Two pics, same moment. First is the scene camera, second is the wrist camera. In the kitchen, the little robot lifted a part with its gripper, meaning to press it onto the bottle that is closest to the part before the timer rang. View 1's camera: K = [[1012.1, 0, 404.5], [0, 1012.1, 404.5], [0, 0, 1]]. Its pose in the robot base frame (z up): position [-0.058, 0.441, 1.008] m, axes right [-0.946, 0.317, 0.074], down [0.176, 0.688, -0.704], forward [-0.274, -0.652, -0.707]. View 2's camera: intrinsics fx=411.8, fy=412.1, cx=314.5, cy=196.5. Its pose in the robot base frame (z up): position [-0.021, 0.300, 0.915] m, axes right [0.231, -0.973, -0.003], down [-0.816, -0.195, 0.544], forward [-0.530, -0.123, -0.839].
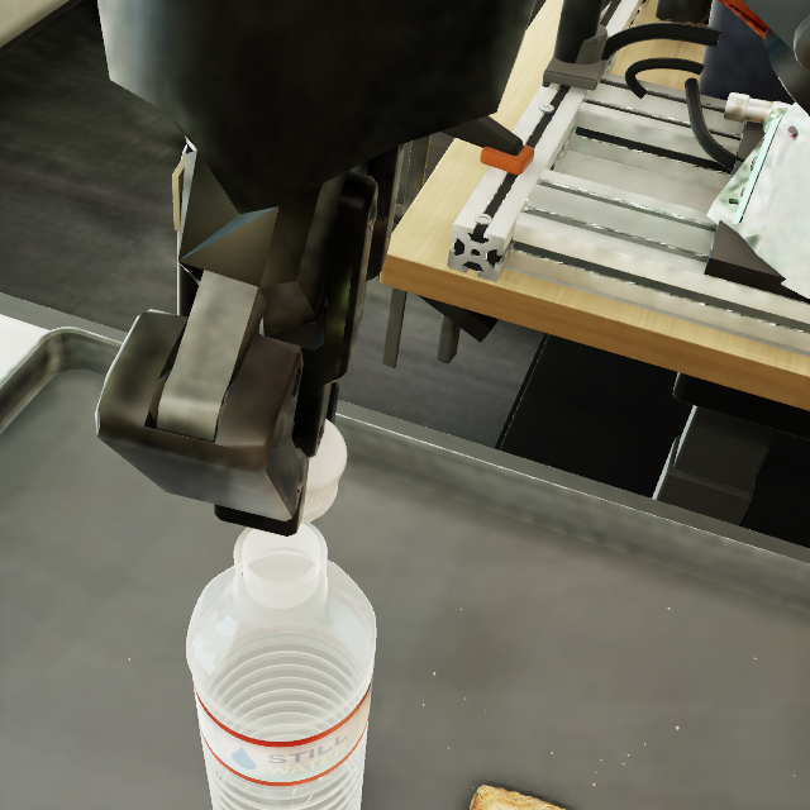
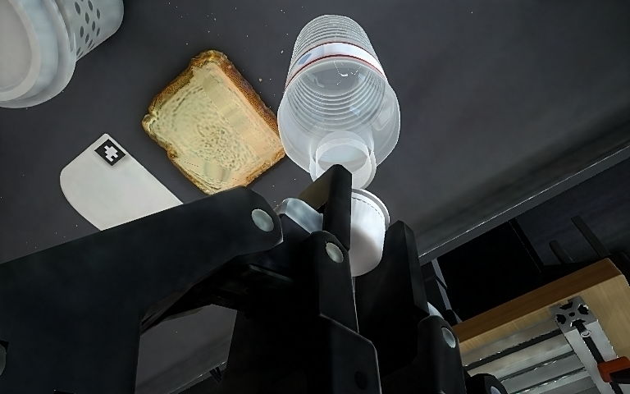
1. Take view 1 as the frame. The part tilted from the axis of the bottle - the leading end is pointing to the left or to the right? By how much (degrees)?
Left, 12°
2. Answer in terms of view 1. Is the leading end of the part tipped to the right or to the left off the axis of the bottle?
Left
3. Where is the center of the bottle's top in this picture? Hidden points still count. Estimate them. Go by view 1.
(281, 548)
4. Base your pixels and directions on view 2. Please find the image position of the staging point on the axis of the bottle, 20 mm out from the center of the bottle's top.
(346, 197)
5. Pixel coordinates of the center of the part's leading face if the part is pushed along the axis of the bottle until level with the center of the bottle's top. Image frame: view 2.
(344, 175)
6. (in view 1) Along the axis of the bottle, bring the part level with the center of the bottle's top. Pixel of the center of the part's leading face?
(287, 545)
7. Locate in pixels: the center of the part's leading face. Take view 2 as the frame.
(349, 216)
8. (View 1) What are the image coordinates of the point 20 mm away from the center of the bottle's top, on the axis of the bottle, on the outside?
(280, 504)
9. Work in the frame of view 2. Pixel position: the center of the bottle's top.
(343, 170)
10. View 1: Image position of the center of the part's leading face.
(286, 480)
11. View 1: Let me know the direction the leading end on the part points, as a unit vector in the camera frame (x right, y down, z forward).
[-0.29, 0.59, 0.75]
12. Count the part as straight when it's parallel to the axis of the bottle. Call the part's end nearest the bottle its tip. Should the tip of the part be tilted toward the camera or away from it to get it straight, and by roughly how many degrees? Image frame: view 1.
Toward the camera, 8°
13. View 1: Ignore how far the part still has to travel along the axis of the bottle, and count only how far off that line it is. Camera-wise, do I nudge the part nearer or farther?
nearer
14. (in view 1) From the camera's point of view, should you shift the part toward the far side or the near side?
The near side
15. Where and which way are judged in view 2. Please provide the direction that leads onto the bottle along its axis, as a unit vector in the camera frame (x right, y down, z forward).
[0.00, -0.54, 0.84]
